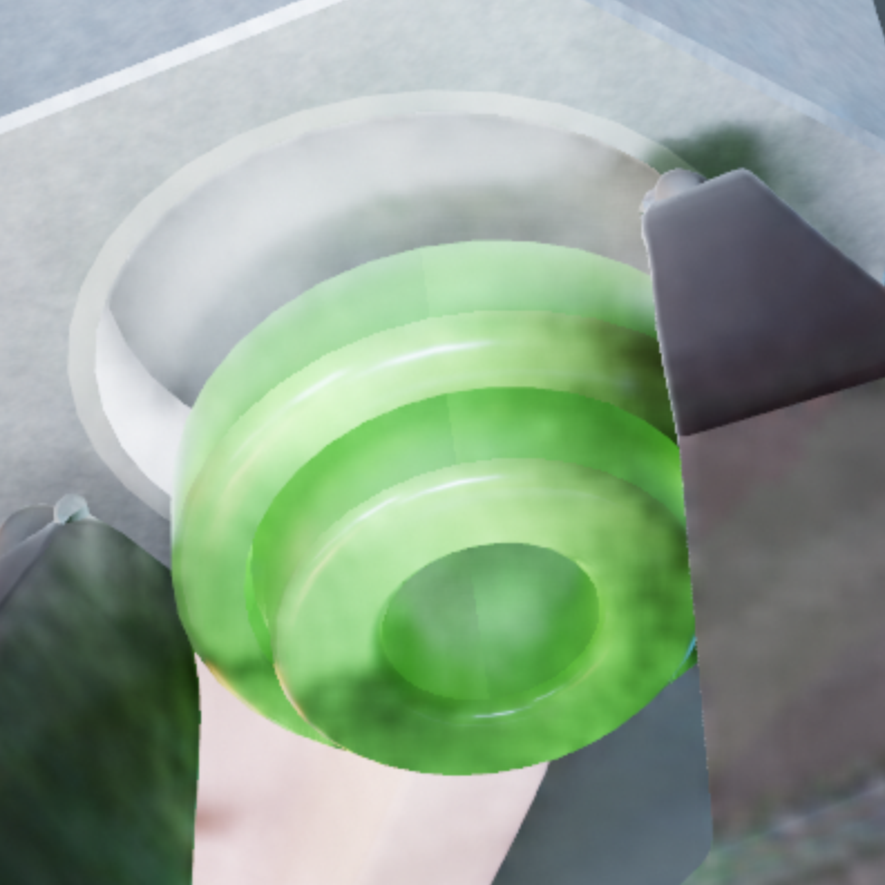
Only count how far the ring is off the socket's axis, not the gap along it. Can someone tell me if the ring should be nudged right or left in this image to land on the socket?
It should be nudged left.

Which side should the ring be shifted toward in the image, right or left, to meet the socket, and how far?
Left, 2.0 mm

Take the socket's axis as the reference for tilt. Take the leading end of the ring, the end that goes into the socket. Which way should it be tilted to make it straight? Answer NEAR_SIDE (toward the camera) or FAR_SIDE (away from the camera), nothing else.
NEAR_SIDE

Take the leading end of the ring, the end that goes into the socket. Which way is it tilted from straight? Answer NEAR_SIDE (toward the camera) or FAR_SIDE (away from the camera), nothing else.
FAR_SIDE

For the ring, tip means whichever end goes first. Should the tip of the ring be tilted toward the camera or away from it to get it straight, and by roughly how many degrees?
Toward the camera, 6°

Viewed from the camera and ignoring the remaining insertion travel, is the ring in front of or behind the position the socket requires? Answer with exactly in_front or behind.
behind

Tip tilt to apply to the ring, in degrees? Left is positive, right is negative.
-2°

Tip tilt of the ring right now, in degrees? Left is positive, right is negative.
+2°

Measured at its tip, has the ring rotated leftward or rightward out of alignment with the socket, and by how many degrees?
Leftward, 2°
